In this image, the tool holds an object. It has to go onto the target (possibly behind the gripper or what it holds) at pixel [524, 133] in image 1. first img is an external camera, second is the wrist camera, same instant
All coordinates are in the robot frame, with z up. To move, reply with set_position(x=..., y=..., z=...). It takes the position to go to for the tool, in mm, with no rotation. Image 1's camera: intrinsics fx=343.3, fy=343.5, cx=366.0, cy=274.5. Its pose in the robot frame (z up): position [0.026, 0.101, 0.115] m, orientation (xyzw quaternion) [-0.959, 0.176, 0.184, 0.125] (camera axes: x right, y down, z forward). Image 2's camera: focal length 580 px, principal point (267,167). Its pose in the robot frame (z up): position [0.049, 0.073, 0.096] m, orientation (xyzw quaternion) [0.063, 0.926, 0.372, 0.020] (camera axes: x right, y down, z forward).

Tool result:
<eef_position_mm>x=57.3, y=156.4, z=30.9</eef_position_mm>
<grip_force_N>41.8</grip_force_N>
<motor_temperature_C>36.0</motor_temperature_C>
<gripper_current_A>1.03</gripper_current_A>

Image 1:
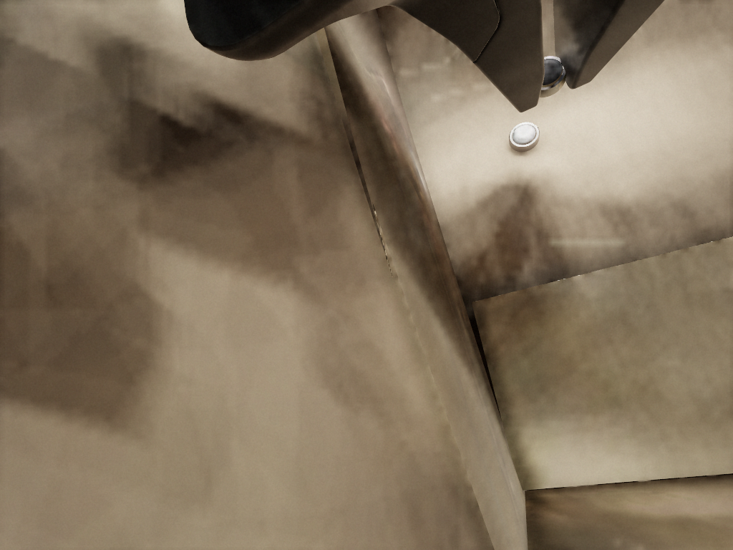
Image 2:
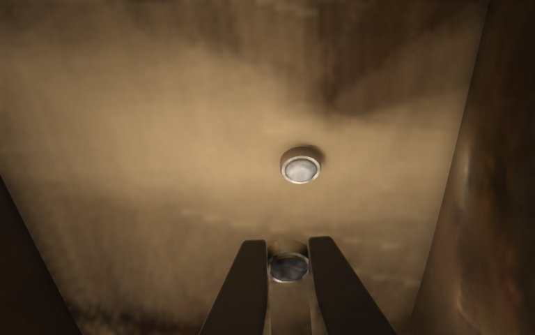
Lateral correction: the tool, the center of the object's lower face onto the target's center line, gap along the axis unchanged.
set_position(x=53.8, y=158.9, z=30.9)
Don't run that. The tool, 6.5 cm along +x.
set_position(x=122.3, y=156.4, z=30.9)
